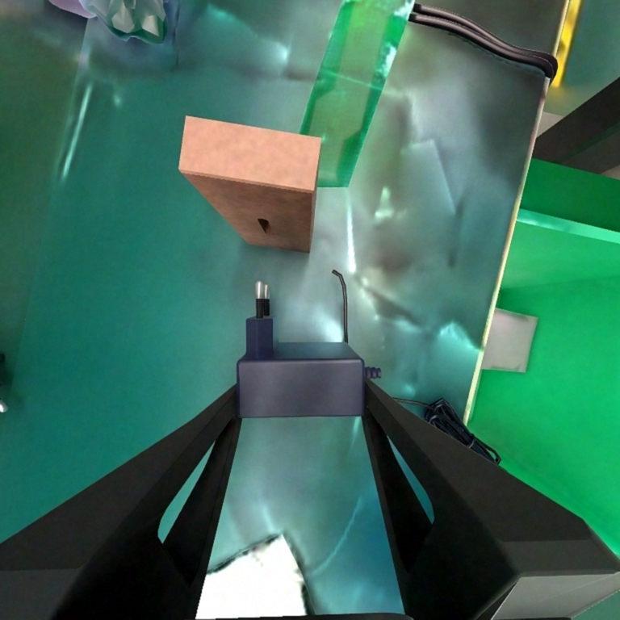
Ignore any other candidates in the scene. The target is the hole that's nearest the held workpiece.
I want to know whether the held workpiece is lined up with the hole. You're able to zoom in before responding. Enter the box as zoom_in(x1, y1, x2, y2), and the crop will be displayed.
zoom_in(150, 170, 410, 430)
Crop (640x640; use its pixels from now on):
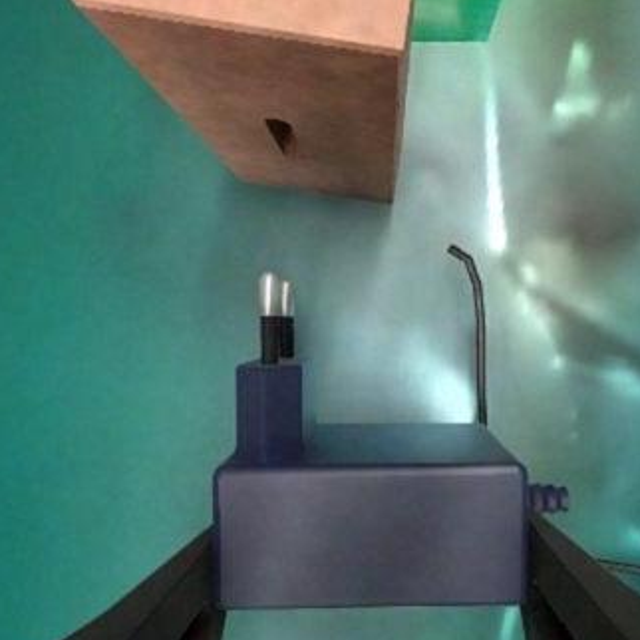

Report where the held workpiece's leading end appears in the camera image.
[277, 275]

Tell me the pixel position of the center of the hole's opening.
[286, 140]

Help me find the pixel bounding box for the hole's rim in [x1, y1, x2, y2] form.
[264, 118, 304, 159]

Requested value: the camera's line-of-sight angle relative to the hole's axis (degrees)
72

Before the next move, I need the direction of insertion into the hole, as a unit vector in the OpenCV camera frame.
[0.15, -0.99, -0.02]

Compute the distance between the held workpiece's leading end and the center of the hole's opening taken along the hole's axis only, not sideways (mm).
30

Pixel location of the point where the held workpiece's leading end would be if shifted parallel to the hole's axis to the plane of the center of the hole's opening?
[297, 140]

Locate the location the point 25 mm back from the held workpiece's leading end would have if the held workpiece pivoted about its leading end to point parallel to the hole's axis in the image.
[261, 386]

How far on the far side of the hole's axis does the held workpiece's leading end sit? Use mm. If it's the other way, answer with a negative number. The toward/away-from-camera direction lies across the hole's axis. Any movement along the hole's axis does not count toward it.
-2

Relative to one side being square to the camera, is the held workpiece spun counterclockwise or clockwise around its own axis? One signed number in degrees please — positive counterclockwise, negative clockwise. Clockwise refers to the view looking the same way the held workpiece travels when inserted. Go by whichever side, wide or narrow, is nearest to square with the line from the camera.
11

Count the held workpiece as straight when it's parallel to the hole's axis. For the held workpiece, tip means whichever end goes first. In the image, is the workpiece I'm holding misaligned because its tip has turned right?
No

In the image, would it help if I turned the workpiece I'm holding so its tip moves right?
Yes

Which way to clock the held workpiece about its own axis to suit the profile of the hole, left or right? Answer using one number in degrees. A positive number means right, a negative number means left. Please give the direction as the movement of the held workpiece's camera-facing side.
0
